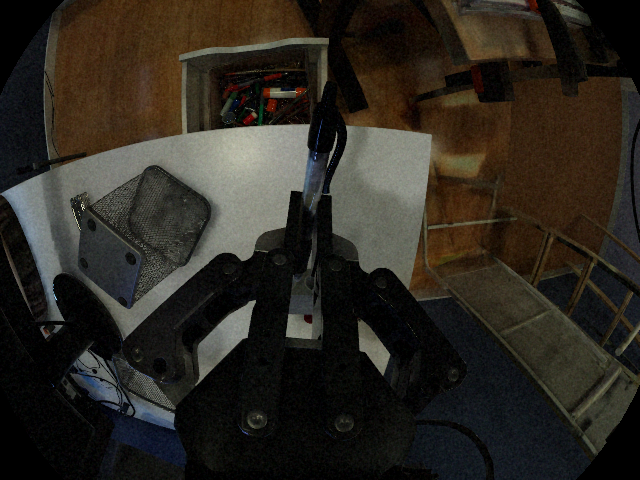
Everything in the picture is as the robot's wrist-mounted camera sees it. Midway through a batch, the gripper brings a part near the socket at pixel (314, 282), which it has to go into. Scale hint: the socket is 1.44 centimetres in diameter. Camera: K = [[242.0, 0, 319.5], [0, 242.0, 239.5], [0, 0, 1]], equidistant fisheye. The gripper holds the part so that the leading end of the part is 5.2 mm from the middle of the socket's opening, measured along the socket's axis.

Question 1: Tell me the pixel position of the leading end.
(297, 279)

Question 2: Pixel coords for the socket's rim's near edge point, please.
(312, 289)

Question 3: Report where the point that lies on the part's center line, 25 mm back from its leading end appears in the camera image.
(299, 263)

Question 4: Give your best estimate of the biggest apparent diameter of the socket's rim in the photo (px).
18 px

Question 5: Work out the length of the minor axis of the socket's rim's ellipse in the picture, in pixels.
15 px

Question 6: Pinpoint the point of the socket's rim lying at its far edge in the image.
(315, 274)

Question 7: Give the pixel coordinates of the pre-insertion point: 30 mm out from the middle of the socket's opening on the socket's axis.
(320, 262)

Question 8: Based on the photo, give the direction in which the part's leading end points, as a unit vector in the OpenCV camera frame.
[-0.15, 0.60, 0.78]

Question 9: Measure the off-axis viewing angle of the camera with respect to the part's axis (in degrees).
28 degrees

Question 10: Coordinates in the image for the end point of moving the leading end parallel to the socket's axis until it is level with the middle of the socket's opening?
(296, 282)

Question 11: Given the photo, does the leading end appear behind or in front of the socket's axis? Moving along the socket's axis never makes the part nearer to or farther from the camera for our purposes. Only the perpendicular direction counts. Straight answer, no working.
in front

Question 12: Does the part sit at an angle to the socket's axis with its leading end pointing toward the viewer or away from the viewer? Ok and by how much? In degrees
away, 1 degree

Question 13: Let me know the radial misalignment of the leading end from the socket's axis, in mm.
14 mm
